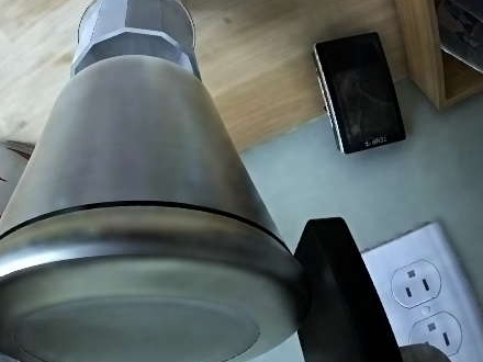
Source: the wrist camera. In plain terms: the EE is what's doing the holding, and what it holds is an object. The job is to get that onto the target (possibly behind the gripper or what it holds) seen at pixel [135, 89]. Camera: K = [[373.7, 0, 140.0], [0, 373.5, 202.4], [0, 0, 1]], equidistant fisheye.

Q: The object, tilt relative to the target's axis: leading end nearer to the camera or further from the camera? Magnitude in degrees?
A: nearer, 1°
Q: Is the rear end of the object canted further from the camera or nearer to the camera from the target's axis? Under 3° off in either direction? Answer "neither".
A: neither
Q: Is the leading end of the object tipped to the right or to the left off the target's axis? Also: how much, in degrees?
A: left, 1°
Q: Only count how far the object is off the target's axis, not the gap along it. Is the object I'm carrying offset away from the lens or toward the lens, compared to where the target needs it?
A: It's offset away from the lens.
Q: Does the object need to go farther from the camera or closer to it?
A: Closer to the camera, by 3.6 mm.
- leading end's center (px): (134, 128)
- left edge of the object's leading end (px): (51, 128)
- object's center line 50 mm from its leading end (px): (136, 286)
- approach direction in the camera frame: [0.00, -0.75, 0.67]
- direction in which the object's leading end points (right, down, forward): [-0.02, -0.76, 0.65]
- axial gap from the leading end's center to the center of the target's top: 16.2 mm
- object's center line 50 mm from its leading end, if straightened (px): (130, 283)
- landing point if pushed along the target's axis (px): (135, 98)
